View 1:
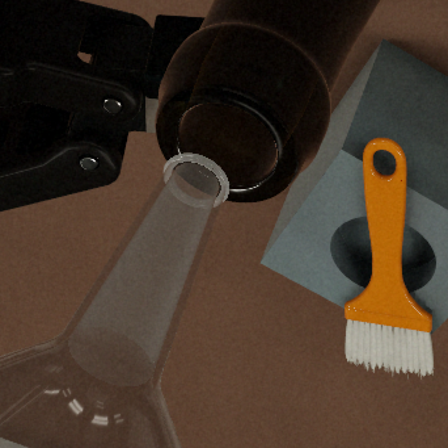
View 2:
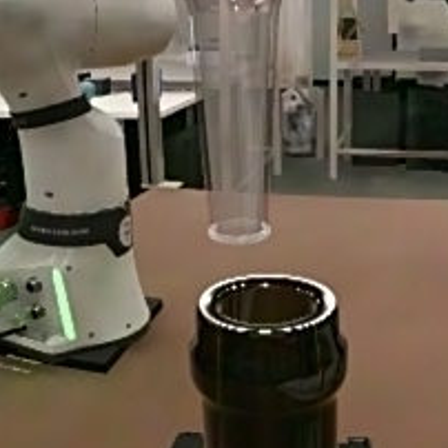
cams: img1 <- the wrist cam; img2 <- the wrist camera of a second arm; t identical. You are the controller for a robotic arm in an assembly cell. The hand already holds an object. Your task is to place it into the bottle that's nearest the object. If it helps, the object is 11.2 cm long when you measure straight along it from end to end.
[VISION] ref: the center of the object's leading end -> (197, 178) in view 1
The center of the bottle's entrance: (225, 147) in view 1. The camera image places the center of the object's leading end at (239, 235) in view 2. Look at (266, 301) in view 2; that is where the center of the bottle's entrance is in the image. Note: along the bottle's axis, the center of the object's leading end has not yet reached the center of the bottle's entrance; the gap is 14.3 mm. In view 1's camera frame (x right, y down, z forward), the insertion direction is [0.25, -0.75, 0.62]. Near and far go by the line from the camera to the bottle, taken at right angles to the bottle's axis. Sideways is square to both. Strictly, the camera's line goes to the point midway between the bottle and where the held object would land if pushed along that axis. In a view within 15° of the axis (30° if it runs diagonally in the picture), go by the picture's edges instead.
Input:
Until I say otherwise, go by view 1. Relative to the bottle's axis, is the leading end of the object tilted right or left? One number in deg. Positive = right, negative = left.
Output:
1

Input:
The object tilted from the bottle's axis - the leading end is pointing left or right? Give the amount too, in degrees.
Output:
right, 1 degree

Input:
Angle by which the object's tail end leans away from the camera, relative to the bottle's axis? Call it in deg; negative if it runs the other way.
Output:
0

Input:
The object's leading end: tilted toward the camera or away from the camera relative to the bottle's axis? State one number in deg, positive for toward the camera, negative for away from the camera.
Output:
0

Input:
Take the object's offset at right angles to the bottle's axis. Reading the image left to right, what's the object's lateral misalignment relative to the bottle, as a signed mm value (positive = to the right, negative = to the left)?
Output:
-2.2 mm

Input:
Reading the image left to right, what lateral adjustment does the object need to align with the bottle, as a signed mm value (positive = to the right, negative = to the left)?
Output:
+2.2 mm

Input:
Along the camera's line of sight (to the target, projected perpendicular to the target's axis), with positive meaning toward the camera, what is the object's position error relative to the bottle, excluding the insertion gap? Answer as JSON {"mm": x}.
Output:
{"mm": 4.4}

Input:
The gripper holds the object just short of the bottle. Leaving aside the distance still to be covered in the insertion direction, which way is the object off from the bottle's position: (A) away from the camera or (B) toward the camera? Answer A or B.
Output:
B
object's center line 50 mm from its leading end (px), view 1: (92, 392)
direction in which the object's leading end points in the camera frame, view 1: [0.26, -0.74, 0.62]
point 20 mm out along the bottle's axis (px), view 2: (264, 206)
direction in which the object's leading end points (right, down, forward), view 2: [0.00, 0.99, 0.17]
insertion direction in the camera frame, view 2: [0.00, 0.99, 0.16]
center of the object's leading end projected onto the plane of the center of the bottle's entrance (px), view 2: (242, 302)
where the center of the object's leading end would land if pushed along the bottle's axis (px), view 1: (222, 127)

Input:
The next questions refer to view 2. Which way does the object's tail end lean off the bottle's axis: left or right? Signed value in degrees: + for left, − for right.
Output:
0
